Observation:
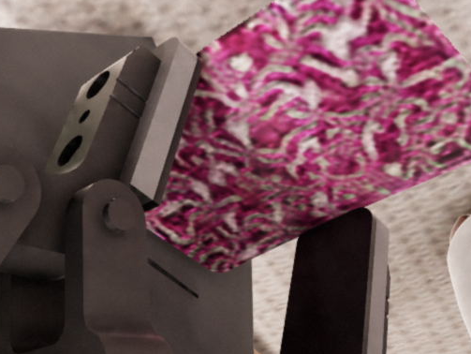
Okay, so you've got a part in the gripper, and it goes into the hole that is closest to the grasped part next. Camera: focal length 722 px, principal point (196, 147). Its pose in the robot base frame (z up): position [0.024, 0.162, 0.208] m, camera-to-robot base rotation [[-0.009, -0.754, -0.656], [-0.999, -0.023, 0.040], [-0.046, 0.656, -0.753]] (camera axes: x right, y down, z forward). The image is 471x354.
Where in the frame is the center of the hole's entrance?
(121, 241)
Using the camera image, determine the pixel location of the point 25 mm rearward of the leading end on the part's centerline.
(211, 183)
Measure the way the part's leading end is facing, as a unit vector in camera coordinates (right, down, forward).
[-0.71, 0.42, 0.57]
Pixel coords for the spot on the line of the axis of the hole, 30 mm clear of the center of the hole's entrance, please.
(217, 187)
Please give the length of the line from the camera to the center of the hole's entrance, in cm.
17.8 cm
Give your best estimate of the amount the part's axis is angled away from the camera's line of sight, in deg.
49 degrees
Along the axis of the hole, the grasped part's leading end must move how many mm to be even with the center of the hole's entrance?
2.9 mm
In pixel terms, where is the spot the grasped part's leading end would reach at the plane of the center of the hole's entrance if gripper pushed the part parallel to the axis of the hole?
(131, 227)
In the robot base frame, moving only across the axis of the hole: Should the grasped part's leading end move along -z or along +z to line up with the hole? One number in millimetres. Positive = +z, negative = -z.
+6.4
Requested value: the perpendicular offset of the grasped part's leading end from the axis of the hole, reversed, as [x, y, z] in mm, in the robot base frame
[1.7, 1.4, 6.4]
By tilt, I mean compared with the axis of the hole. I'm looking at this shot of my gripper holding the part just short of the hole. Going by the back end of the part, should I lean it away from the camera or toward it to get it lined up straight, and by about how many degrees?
Away from the camera, 8°
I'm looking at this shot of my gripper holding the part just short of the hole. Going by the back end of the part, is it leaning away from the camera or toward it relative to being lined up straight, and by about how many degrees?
Toward the camera, 8°
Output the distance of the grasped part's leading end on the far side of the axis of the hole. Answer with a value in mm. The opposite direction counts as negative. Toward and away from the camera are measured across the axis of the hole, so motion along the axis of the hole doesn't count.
+6.5
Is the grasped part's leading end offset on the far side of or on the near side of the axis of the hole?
far side
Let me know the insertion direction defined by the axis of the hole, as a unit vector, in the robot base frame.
[-0.64, 0.77, 0.00]
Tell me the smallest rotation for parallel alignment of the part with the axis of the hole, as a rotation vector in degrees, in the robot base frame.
[5, 4, -4]
